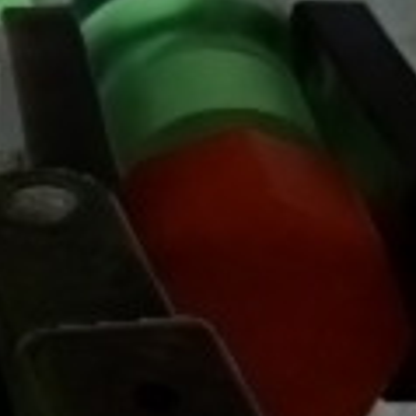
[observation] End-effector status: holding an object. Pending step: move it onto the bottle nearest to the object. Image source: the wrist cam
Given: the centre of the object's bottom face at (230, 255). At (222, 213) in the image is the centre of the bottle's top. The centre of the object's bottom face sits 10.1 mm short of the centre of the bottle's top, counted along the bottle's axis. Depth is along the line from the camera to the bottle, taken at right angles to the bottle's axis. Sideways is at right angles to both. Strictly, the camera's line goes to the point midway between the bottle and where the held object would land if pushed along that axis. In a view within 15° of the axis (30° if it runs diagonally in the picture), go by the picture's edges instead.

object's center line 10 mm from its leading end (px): (256, 322)
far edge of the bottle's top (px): (258, 307)
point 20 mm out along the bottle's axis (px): (272, 342)
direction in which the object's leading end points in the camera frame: [-0.01, -0.40, 0.92]
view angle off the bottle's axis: 33.1°
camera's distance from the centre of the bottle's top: 15.9 cm
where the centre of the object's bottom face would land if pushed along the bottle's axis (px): (208, 195)
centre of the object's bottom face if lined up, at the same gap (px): (246, 274)
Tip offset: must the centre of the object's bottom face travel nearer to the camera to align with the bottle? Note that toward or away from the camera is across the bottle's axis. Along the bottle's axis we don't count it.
no
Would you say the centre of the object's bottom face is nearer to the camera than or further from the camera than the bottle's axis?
nearer
